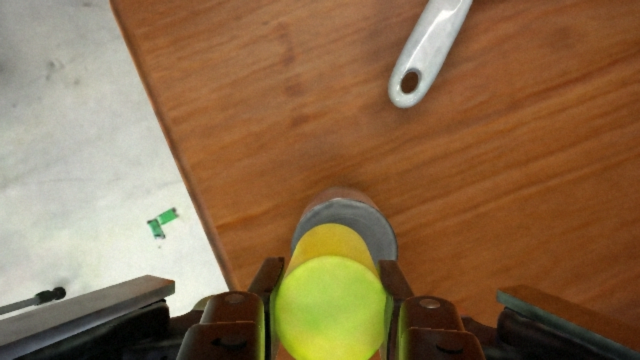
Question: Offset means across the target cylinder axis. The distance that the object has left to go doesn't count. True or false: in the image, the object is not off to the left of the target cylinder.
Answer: False

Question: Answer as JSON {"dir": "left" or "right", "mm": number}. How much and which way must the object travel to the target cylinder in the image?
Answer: {"dir": "right", "mm": 5.1}

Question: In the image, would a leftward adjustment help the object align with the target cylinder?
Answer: No

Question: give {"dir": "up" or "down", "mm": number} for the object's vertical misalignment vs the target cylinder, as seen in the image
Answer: {"dir": "down", "mm": 2.1}

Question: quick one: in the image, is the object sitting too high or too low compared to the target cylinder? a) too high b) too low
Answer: b

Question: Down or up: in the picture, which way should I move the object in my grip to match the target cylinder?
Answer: up
